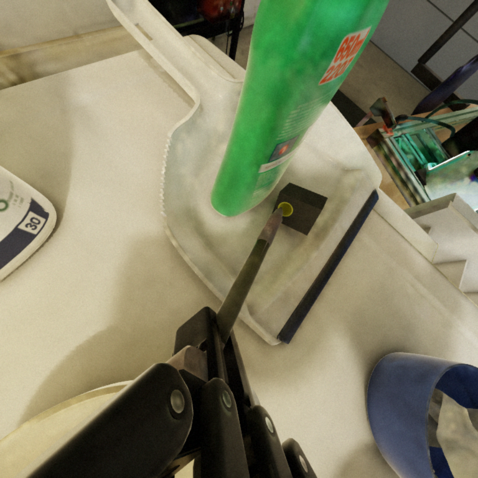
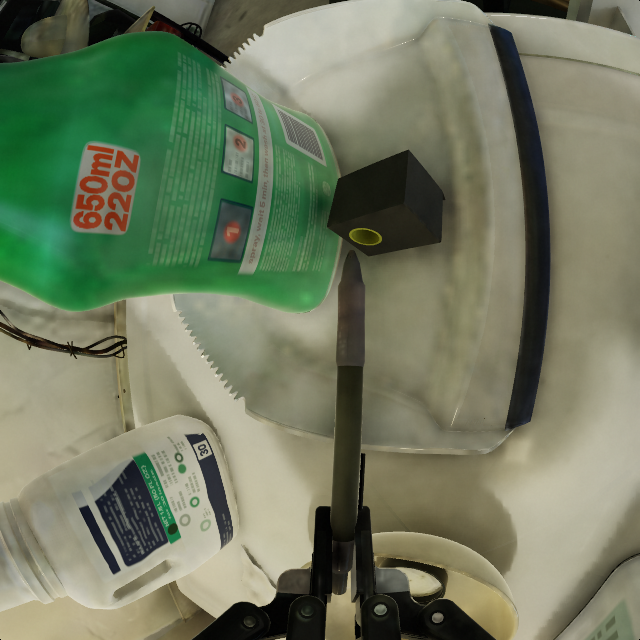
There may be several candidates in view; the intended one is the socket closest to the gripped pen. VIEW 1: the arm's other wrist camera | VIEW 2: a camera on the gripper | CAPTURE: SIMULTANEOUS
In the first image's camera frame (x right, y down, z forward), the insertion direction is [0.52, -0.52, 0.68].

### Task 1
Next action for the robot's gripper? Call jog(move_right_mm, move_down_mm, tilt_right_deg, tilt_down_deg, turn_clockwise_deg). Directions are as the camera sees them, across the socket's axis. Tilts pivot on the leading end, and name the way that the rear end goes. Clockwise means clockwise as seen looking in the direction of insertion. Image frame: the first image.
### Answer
jog(1.6, 4.5, -6, -7, 0)
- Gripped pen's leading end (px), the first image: [280, 208]
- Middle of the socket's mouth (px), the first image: [285, 209]
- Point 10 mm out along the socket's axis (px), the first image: [281, 213]
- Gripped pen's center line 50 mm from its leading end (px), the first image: [261, 246]
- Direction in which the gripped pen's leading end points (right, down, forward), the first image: [0.42, -0.64, 0.64]
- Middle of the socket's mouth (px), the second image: [365, 237]
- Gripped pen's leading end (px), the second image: [351, 251]
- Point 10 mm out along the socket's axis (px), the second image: [361, 257]
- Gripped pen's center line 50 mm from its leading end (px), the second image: [350, 372]
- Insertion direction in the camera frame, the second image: [0.20, -0.95, 0.23]
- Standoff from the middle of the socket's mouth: 0.0087 m
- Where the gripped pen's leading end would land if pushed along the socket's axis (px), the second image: [355, 233]
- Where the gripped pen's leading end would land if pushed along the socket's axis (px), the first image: [284, 204]
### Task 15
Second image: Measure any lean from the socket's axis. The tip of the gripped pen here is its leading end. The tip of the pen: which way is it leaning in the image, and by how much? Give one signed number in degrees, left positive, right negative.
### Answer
9°
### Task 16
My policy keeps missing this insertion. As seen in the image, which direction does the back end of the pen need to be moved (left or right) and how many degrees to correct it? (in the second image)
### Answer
Left, 9 degrees
